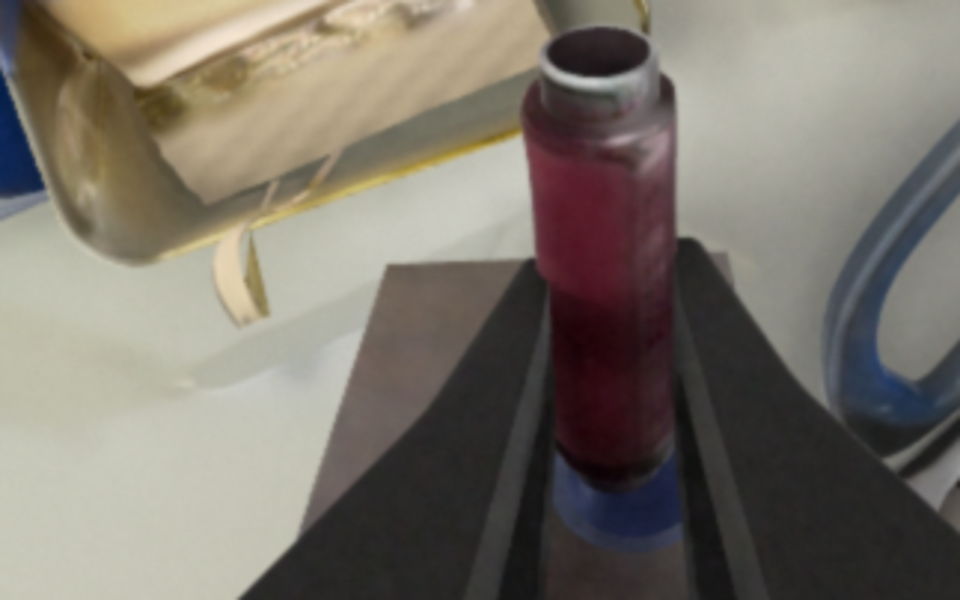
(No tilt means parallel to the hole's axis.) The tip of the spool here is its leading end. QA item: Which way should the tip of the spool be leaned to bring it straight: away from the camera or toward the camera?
The tip should be leaned 4° toward the camera.
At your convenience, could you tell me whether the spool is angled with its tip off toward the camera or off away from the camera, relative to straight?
Away
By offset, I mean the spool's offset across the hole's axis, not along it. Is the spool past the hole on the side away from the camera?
Yes
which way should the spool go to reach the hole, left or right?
right
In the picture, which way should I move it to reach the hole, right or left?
right
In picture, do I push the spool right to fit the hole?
Yes
